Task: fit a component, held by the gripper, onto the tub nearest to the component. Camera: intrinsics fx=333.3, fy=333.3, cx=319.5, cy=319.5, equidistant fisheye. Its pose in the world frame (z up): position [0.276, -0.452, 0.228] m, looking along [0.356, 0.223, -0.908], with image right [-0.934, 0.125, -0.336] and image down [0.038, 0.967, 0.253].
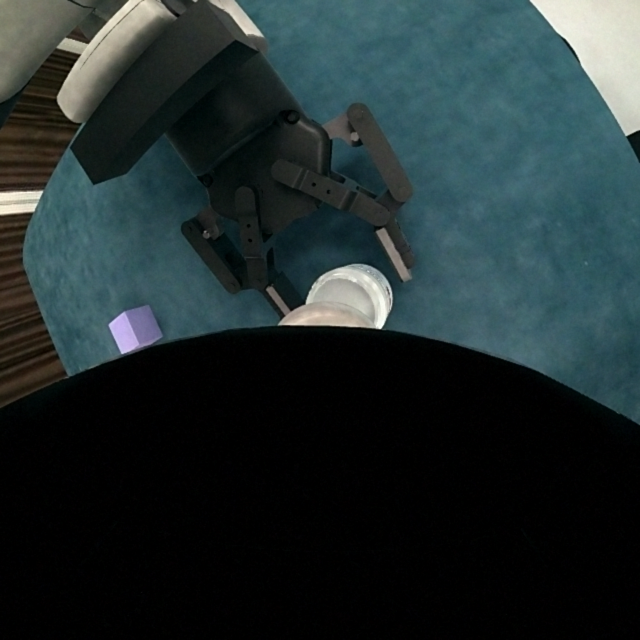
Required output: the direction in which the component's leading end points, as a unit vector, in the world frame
[0.31, -0.10, -0.95]
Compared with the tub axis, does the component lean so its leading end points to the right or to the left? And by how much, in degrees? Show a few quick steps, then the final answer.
Leading end at (326, 357)
10 mm back along its center line: (326, 366)
If it were straight, that would be at (319, 365)
The difference has a component of 6.9 px to the right
At about 2.14 px/mm, that's 6.9 / 2.14 = 3.2 mm
Its back end leans asin(3.2 / 10) = 19° that way, so its leading end points to the left
So: left, 19 degrees
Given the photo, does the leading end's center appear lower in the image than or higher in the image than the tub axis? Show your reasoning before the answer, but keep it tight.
Leading end at (326, 357), tub at (340, 313)
Gap along the axis ≈ 39.7 mm
Pushed straight on, it lands at (348, 333)
Its miss has a component of 19.3 px toward the bottom of the picture
Scale that way ≈ 1.66 px/mm
Offset = 19.3 / 1.66 = 11.6 mm
So: lower
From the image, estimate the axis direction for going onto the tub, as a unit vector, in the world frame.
[0.00, 0.00, -1.00]
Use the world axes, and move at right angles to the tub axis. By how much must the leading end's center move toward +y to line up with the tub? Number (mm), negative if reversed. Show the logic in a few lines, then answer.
Move to the right ≈ -4.7 mm, along [-0.99, 0.13, 0.00]
Move toward the bottom of the picture ≈ -11.6 mm, along [0.13, 0.99, 0.00]
y: -4.7 × 0.13 + -11.6 × 0.99 = -12.1 mm
So: -12.1
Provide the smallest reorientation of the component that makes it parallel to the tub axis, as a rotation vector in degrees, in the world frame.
[6, 18, 0]
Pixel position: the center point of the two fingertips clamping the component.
(326, 365)
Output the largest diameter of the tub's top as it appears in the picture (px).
76 px
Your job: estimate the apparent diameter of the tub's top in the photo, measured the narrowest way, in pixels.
70 px
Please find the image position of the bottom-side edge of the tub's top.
(340, 348)
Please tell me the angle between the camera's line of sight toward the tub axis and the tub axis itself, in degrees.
21 degrees
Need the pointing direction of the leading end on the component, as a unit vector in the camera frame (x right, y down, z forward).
[0.02, -0.32, 0.95]
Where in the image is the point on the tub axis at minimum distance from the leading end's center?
(316, 332)
